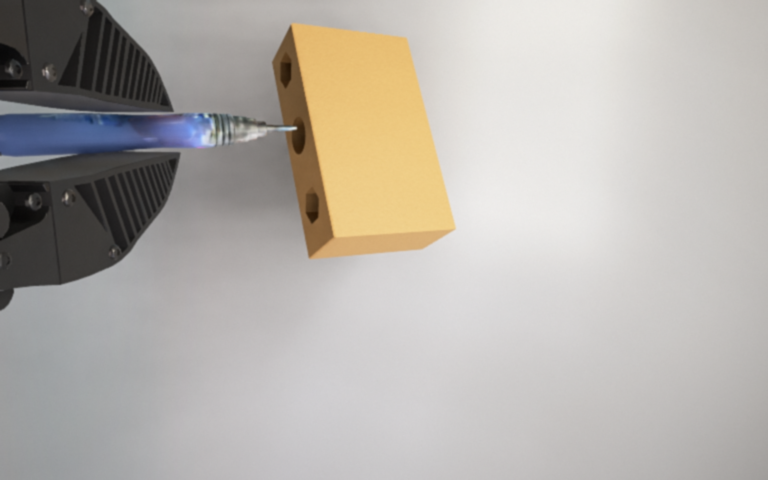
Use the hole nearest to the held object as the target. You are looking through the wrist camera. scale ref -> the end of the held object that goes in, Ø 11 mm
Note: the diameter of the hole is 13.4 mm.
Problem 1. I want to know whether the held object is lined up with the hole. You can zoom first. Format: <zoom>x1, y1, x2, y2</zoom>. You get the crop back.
<zoom>170, 50, 340, 220</zoom>
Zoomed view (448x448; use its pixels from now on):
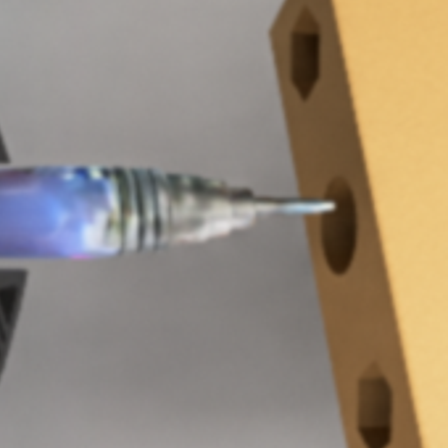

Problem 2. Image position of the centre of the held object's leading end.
(334, 205)

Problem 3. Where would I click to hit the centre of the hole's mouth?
(338, 225)

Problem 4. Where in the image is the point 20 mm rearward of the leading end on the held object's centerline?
(180, 209)

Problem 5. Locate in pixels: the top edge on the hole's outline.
(338, 175)

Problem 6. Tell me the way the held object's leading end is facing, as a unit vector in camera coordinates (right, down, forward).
[0.91, -0.11, 0.41]

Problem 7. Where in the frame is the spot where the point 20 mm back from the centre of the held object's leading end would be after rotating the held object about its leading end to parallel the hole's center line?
(183, 200)

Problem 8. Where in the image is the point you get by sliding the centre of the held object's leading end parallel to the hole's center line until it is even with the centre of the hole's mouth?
(358, 206)

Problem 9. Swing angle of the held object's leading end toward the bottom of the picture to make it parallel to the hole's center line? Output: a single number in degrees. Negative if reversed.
+3

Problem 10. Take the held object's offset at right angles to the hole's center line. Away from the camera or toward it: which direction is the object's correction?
Away from the camera.
